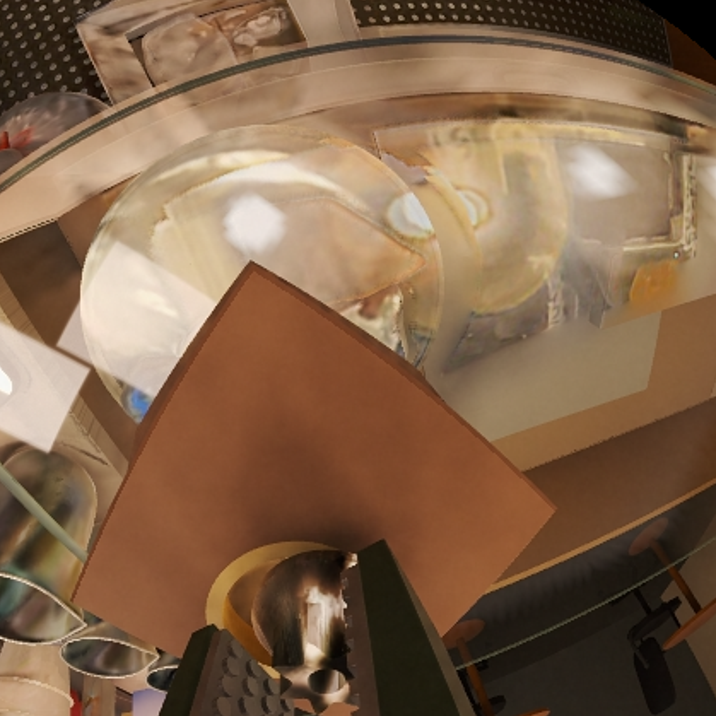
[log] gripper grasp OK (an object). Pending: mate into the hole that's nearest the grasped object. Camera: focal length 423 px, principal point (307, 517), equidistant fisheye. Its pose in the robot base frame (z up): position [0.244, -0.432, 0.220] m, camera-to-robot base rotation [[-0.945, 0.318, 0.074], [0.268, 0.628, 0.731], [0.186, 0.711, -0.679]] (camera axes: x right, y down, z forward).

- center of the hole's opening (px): (294, 619)
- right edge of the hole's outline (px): (366, 609)
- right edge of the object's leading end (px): (396, 605)
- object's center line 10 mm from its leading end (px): (325, 647)
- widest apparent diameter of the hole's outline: 144 px
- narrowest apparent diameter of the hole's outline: 111 px
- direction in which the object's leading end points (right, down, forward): [0.02, -0.43, 0.90]
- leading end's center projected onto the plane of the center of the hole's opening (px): (322, 598)
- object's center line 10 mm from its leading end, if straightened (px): (331, 647)
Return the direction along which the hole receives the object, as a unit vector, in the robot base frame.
[0.00, 0.37, -0.93]
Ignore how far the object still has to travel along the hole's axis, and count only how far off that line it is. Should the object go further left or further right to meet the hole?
left
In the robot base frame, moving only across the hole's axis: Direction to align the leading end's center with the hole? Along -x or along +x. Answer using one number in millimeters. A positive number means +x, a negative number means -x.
7
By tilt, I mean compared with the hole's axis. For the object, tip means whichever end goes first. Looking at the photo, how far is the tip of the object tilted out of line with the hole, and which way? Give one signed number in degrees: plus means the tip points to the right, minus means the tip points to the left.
5°
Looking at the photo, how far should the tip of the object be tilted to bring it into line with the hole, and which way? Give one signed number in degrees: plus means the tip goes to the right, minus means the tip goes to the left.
-5°
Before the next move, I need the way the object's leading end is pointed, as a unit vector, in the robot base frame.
[-0.09, 0.39, -0.92]
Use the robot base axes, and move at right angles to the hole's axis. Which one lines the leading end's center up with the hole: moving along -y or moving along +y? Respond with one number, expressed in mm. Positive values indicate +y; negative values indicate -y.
3
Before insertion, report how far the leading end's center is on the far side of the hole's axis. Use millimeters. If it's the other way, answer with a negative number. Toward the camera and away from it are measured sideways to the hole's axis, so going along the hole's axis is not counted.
-4
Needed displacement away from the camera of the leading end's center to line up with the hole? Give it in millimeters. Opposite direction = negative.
4
